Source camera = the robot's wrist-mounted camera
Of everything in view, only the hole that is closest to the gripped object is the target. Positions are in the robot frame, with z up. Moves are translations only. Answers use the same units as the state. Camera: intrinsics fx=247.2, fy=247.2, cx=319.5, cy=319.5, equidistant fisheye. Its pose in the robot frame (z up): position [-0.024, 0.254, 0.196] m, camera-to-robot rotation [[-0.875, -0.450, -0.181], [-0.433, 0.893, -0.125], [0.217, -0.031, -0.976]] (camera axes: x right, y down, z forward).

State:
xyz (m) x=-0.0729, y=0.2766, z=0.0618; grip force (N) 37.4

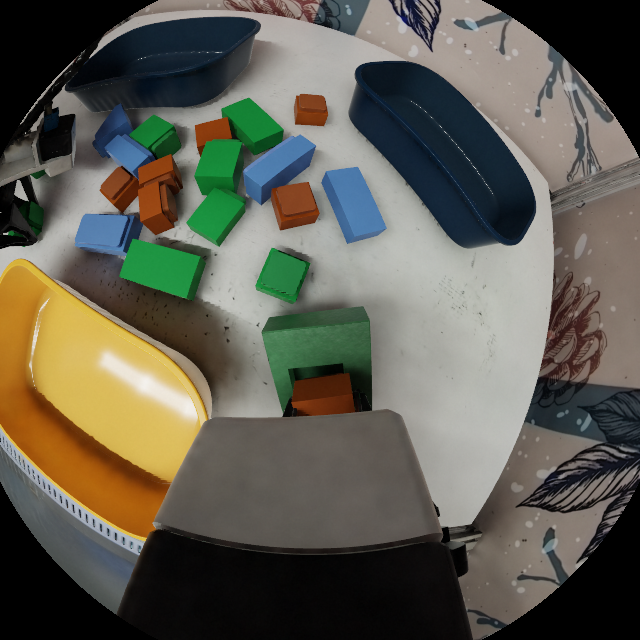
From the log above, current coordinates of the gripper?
x=-0.0729, y=0.2766, z=0.0618
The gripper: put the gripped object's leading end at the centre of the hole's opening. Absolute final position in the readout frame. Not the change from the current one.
x=-0.0688, y=0.2767, z=0.0577
